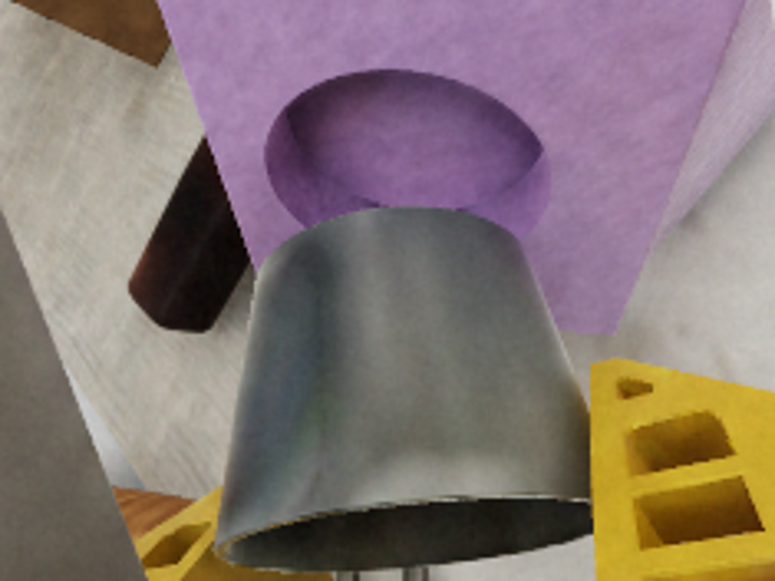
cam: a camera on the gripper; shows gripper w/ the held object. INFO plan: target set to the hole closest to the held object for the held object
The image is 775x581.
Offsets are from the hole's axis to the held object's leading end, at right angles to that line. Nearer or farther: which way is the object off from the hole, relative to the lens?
Farther

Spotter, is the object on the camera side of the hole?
No

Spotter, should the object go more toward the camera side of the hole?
Yes

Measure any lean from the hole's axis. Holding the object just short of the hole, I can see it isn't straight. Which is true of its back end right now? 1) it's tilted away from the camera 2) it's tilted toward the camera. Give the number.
1

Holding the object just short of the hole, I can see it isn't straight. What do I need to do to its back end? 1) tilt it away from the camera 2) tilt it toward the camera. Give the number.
2

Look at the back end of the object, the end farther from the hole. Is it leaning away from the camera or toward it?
Away

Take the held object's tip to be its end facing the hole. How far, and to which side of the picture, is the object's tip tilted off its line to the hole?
13.9° to the left
